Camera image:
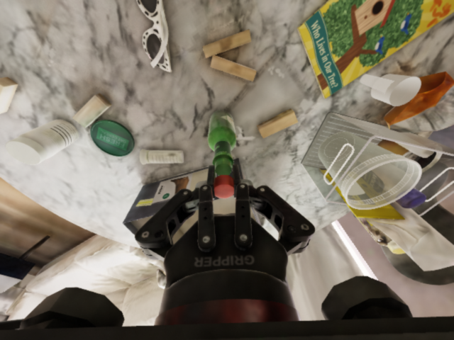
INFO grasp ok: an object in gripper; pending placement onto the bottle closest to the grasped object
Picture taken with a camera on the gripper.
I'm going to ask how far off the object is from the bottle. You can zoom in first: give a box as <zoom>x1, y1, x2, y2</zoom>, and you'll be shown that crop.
<zoom>180, 130, 280, 230</zoom>
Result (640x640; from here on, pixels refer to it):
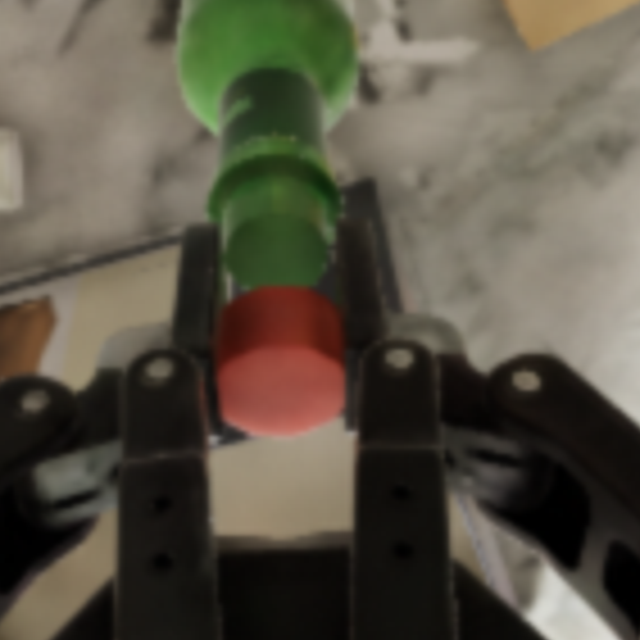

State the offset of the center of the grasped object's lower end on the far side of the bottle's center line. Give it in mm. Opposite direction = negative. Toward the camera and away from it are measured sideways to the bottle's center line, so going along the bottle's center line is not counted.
0.6

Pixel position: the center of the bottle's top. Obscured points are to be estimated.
(276, 257)

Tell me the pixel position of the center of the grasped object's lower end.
(280, 333)

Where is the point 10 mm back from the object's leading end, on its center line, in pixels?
(281, 374)

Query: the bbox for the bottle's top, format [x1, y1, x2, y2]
[224, 213, 328, 297]

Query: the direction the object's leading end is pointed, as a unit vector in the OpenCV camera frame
[-0.04, -0.64, 0.77]

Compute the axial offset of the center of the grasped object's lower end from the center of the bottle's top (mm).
21.8

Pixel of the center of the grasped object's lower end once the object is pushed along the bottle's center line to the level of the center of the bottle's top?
(278, 259)

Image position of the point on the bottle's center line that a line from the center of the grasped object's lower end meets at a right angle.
(278, 330)

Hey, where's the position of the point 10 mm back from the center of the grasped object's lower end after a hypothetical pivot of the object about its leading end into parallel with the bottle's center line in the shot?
(281, 371)
